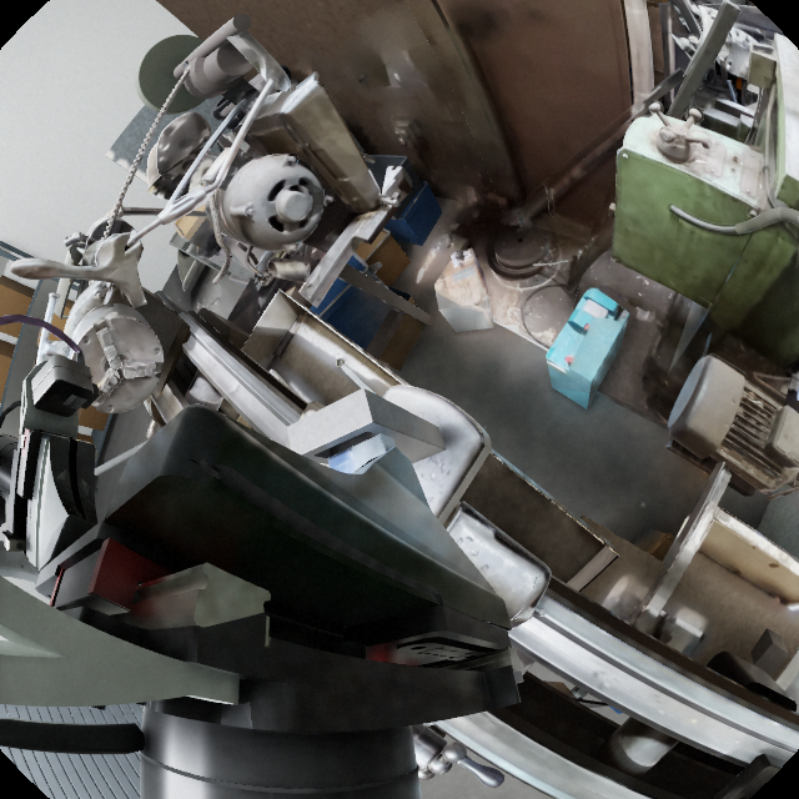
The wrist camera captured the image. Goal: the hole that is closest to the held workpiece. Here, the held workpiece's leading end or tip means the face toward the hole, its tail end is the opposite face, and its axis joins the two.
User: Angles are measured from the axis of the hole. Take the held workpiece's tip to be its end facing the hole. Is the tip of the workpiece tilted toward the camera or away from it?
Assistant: away
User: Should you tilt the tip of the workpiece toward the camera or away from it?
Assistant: toward
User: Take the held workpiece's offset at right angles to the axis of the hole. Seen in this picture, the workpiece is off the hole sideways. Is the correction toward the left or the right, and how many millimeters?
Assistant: Toward the left, 5 mm
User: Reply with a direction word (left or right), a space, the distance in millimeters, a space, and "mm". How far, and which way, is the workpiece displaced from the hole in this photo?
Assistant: right 5 mm
